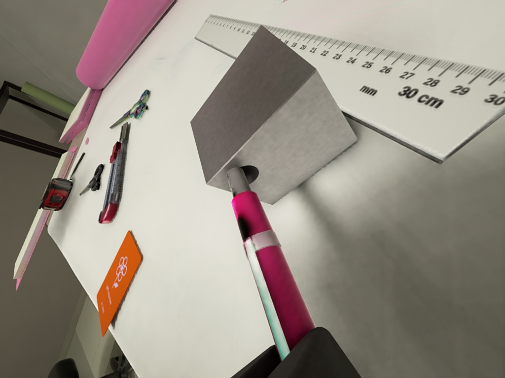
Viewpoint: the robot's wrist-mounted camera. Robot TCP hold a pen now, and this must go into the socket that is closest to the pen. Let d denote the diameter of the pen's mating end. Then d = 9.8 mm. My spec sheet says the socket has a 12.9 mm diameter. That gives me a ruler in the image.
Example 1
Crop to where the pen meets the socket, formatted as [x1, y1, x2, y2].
[160, 120, 280, 240]
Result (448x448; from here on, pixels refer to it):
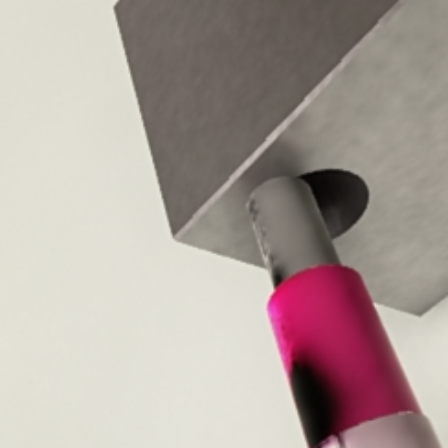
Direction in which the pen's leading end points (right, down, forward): [-0.32, -0.75, 0.58]
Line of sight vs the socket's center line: 52°
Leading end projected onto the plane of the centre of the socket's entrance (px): (277, 195)
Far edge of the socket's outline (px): (326, 242)
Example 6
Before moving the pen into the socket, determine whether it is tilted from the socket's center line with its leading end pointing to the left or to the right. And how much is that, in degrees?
0°
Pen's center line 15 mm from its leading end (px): (320, 310)
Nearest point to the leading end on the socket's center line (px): (315, 212)
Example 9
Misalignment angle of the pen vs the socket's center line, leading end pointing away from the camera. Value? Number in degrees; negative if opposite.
2
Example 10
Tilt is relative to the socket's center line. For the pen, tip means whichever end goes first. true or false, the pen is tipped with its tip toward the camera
false
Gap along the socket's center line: 0.2 mm
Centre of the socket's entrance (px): (314, 211)
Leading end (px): (277, 196)
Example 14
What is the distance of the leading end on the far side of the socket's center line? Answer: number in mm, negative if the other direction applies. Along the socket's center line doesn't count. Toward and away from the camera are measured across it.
-4.8
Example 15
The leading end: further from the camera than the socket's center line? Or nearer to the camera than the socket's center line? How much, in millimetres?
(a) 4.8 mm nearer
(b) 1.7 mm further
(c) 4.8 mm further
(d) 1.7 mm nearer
a
